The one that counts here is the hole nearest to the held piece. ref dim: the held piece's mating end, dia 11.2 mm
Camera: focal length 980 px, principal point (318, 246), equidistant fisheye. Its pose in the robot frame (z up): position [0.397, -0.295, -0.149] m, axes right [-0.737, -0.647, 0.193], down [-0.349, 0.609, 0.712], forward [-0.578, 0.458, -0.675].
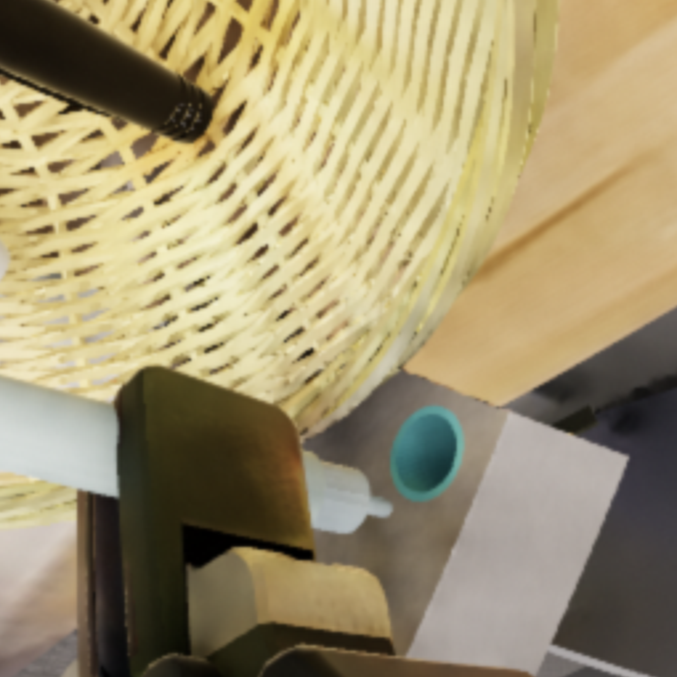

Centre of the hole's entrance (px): (425, 453)
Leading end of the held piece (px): (390, 509)
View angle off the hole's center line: 44 degrees
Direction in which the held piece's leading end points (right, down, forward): [0.78, 0.31, 0.55]
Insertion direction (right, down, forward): [0.74, 0.35, 0.58]
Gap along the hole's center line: 4.4 mm

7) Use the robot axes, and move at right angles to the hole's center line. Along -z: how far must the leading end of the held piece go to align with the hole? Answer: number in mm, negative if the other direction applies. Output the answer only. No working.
7.4

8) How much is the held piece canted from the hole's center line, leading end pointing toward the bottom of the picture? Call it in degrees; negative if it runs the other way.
-3

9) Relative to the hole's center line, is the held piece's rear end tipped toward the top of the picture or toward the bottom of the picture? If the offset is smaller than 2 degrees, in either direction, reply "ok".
Down

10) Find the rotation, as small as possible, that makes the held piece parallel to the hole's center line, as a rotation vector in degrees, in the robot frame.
[0, 0, -4]

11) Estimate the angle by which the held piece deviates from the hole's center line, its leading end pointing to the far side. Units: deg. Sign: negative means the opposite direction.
-3

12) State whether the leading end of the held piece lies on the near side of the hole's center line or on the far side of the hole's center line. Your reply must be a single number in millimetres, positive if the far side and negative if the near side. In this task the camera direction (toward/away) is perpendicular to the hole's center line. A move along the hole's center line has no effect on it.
-0.5

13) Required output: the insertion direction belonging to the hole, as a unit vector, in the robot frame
[-1.00, 0.00, 0.00]
